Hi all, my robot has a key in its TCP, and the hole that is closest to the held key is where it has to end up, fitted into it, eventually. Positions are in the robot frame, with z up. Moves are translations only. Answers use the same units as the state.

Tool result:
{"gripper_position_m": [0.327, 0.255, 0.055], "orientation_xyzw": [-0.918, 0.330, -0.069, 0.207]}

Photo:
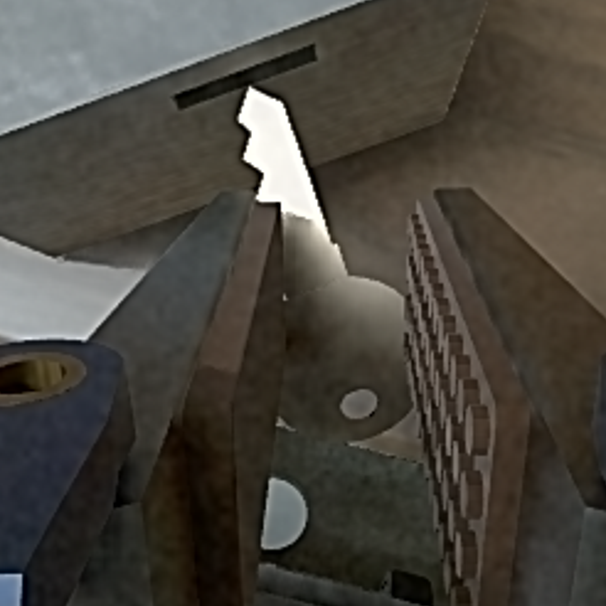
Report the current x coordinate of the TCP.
0.327 m
